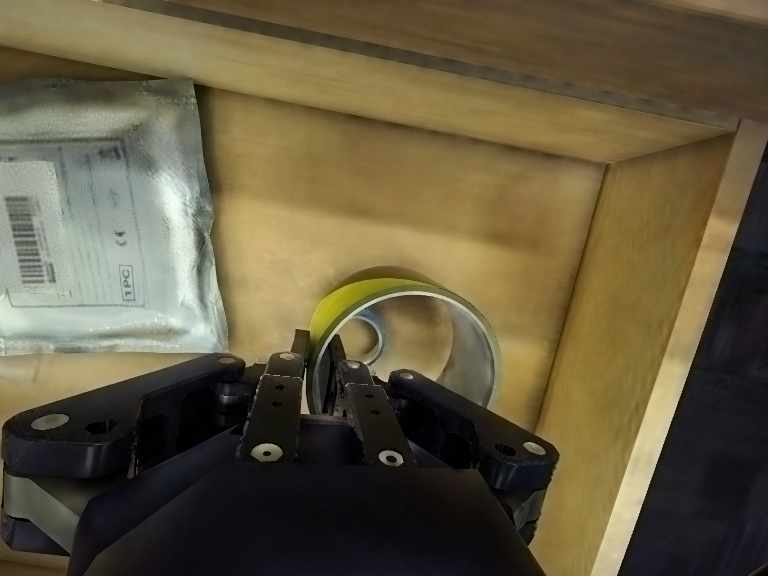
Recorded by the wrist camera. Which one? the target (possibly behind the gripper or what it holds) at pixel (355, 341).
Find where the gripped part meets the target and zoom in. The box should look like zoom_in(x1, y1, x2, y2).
zoom_in(290, 180, 510, 400)
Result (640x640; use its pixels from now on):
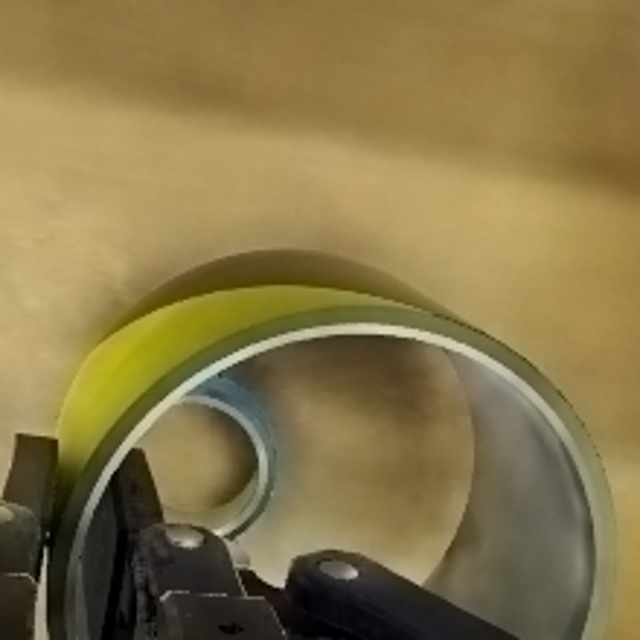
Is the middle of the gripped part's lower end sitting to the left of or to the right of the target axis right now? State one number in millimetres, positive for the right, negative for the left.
17.6
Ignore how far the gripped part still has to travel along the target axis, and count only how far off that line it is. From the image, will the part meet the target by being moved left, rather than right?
Yes
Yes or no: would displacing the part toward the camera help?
No
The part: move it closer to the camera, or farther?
Farther
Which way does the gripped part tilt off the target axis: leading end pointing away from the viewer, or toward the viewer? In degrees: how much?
0°
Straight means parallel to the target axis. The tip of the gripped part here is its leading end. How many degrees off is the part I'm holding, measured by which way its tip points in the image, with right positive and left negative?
-10°
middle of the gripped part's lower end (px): (280, 470)
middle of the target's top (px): (190, 469)
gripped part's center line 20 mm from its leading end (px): (301, 509)
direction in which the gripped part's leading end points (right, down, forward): [-0.18, -0.20, 0.96]
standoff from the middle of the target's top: 9.6 mm
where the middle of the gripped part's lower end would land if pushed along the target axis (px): (279, 455)
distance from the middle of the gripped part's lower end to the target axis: 18.2 mm
